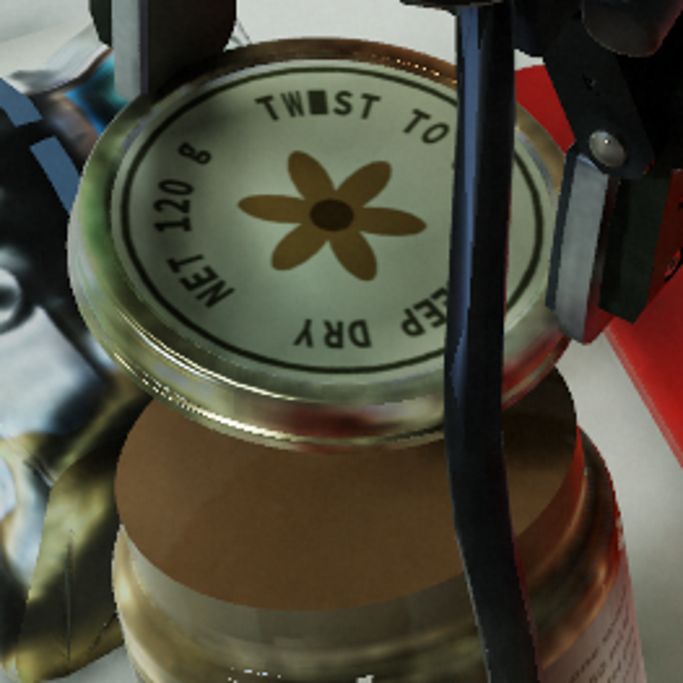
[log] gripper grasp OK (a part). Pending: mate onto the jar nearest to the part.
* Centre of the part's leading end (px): x=328, y=255
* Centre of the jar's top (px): x=343, y=451
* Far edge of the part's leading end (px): x=299, y=71
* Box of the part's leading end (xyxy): [69, 72, 589, 454]
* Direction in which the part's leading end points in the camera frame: [-0.01, 0.59, 0.80]
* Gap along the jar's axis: 24 mm
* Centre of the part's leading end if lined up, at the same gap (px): x=315, y=318
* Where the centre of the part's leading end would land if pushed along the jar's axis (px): x=355, y=387
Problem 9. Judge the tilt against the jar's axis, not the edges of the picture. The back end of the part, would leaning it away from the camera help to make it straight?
Yes
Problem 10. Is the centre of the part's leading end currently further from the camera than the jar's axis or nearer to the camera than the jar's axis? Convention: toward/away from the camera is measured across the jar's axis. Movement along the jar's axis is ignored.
Further
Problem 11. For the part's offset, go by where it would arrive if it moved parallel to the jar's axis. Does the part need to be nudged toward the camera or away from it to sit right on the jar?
Toward it
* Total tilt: 16°
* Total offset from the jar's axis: 14 mm
